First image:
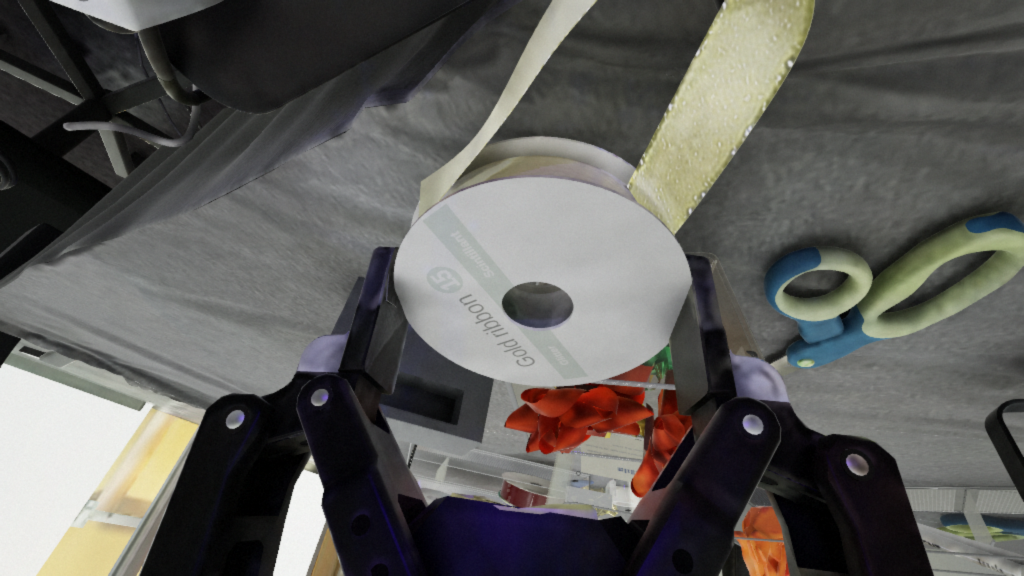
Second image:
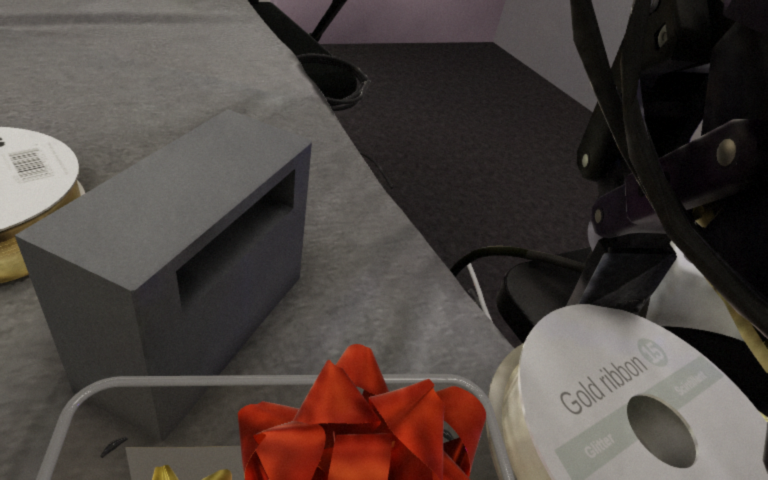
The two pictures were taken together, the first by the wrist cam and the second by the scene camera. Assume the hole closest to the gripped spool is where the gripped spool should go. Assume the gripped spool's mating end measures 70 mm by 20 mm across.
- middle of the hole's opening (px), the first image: (402, 390)
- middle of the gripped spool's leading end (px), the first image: (500, 357)
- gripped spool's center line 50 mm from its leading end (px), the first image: (547, 262)
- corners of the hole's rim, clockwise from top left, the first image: (347, 355), (465, 390), (457, 425), (331, 390)
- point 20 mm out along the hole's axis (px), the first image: (408, 379)
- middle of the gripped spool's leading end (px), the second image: (503, 380)
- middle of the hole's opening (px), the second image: (244, 234)
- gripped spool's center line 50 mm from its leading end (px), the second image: (666, 457)
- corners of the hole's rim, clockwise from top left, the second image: (175, 271), (296, 167), (293, 208), (181, 317)
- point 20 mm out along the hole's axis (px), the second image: (292, 255)
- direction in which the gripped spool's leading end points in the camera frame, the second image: [-0.90, -0.43, 0.00]
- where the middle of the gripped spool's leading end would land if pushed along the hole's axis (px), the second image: (200, 247)
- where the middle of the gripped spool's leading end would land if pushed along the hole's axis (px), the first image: (437, 422)
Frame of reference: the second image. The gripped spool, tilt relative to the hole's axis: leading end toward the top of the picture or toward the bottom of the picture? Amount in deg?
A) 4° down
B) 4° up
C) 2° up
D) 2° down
C
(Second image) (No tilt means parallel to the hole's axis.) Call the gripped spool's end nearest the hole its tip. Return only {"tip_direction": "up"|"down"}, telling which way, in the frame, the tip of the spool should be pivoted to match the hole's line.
{"tip_direction": "down"}
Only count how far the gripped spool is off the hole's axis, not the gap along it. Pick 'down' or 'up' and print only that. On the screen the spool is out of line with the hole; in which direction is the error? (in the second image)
down
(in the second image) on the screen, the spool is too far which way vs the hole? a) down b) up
a
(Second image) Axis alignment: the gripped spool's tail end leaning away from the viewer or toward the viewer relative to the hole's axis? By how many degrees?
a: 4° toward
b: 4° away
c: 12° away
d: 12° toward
c
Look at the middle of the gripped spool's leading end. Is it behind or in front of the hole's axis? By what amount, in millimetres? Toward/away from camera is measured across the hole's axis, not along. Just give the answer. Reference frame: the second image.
in front, 25.1 mm
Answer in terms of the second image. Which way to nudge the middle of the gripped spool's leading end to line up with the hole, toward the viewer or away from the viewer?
away
